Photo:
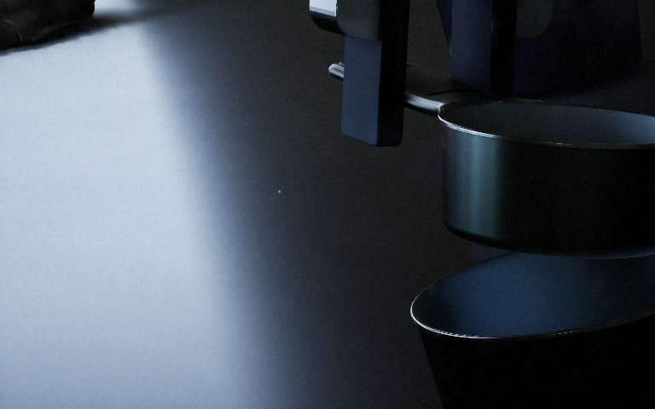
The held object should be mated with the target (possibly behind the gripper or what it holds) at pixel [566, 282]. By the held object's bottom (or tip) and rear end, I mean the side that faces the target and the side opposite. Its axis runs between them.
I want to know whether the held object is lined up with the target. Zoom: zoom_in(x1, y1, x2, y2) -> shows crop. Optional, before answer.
zoom_in(265, 0, 655, 390)
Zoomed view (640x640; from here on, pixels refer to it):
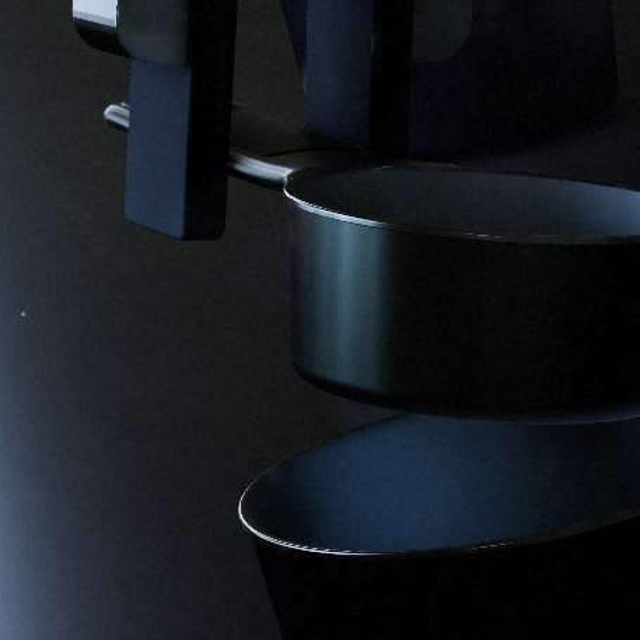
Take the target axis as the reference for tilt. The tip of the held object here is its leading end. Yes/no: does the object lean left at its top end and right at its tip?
no
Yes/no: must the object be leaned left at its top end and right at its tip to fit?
yes
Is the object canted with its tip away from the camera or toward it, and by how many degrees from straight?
Tip toward the camera, 3°
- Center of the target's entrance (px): x=494, y=462
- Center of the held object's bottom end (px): x=483, y=384
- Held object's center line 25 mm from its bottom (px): x=497, y=206
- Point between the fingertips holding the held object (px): x=264, y=228
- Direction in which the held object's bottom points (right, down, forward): [-0.05, 0.98, 0.19]
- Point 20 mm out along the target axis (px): x=470, y=325
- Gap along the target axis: 11 mm
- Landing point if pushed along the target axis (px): x=497, y=462
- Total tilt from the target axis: 14°
